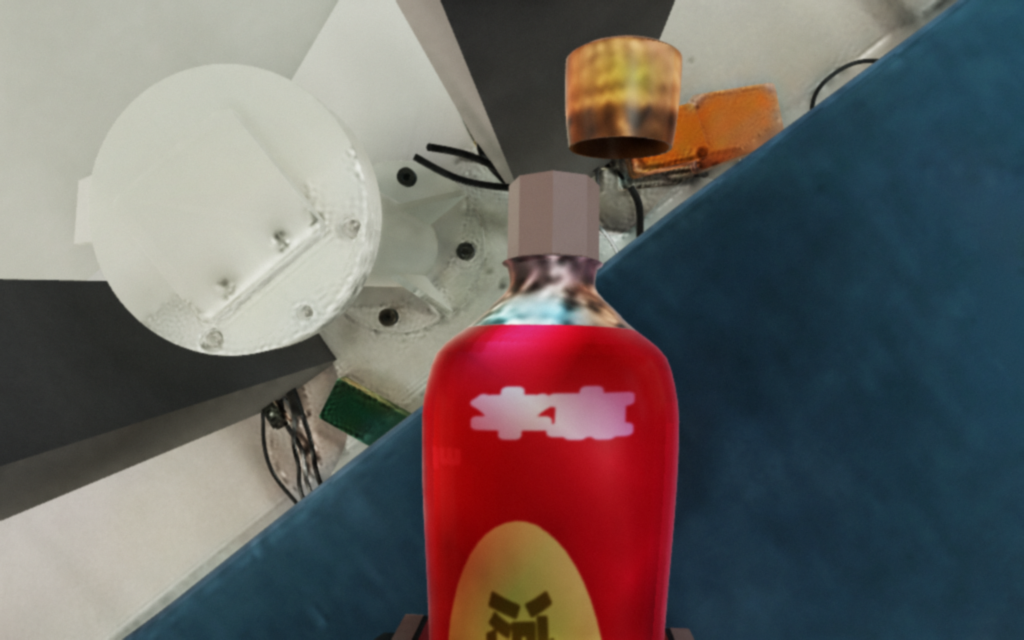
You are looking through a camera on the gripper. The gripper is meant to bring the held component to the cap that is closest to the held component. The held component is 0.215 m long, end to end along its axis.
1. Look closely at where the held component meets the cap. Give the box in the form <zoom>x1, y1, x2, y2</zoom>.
<zoom>300, 0, 760, 460</zoom>
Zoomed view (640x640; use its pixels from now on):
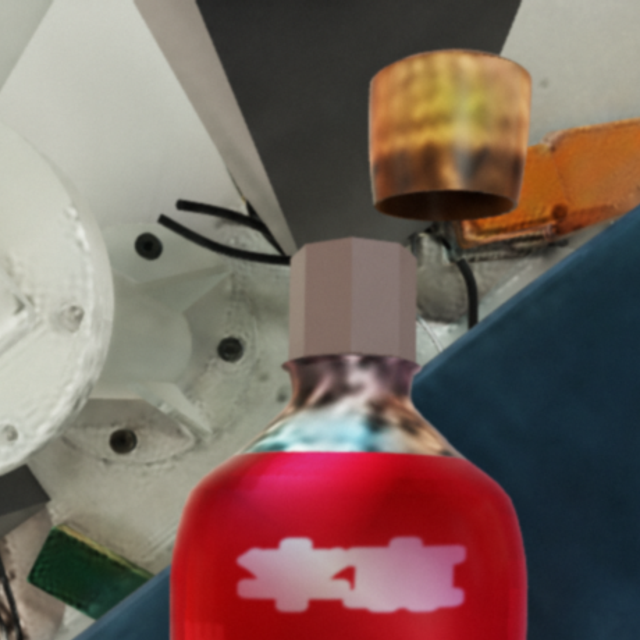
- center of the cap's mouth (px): (445, 206)
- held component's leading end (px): (353, 258)
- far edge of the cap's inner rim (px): (441, 220)
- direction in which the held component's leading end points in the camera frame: [0.02, -0.99, 0.10]
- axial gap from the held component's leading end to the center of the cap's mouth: 10 mm
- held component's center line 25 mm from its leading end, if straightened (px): (349, 384)
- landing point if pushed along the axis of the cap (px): (354, 206)
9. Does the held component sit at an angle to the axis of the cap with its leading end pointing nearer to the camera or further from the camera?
further
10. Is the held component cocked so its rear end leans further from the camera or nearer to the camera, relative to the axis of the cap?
nearer
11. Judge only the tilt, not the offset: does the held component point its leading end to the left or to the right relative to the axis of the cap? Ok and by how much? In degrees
1.2° left
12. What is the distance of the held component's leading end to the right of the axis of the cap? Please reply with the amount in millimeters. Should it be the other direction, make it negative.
-18
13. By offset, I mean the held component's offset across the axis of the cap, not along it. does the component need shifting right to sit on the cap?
yes
